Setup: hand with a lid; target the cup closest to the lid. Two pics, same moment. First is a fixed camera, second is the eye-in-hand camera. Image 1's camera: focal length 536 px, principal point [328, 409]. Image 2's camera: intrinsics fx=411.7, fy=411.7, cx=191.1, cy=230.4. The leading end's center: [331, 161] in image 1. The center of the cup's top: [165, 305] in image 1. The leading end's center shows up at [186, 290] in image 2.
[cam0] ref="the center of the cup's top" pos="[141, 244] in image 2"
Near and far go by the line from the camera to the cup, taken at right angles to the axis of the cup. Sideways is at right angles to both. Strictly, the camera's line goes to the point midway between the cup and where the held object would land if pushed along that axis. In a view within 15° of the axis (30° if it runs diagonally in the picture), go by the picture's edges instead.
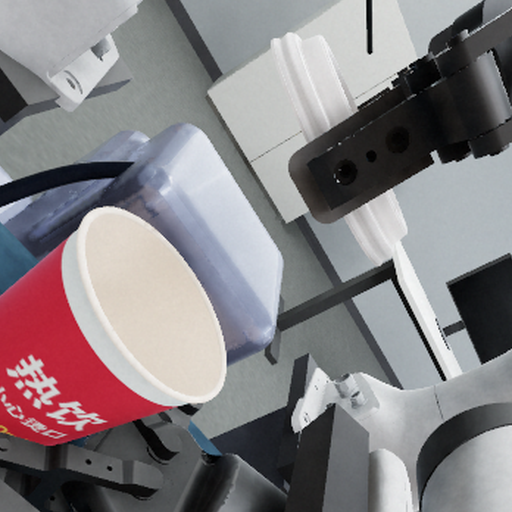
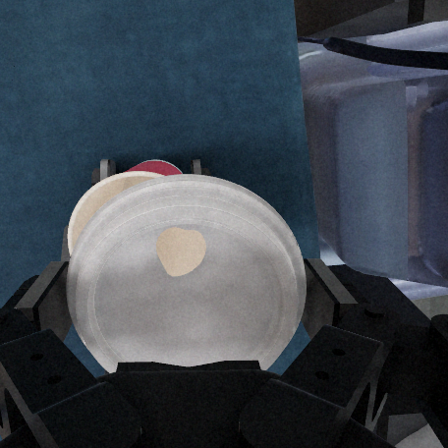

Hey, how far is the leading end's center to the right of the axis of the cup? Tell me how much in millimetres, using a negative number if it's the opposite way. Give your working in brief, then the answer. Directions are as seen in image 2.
Leading end at [186, 290], cup at [141, 244]
Gap along the axis ≈ 76.3 mm
Pushed straight on, it lands at [187, 221]
Its miss has a component of 42.0 px to the right
Scale that way ≈ 1.89 px/mm
Offset = 42.0 / 1.89 = 22.2 mm
Final answer: 22.2

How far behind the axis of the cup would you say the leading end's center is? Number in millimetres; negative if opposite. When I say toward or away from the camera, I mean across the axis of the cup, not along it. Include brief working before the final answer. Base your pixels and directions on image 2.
Image 2: leading end at [186, 290], cup at [141, 244]
Image 1: leading end at [331, 161], cup at [165, 305]
Let g be the gap along the axis, d the offset away from image 2's camera, and s the offset to the right in image 2
s ≈ 22.3 mm
In image 2 it looks 10.9 mm out along the axis: 0.39 g + 0.91 d - 0.12 s = 10.9
In image 1 it looks 78.2 mm out along the axis: 0.88 g - 0.02 d + 0.47 s = 78.2
Solving: g = 76.5 mm, d = -17.9 mm
Final answer: -17.9
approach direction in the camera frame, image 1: [-0.88, 0.37, 0.30]
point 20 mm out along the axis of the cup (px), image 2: [136, 259]
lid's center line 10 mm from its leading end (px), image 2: [187, 304]
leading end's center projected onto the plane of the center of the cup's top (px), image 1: [166, 256]

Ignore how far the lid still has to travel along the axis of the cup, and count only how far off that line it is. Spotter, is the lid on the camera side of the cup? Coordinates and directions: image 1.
No

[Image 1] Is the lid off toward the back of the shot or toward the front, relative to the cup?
Toward the back
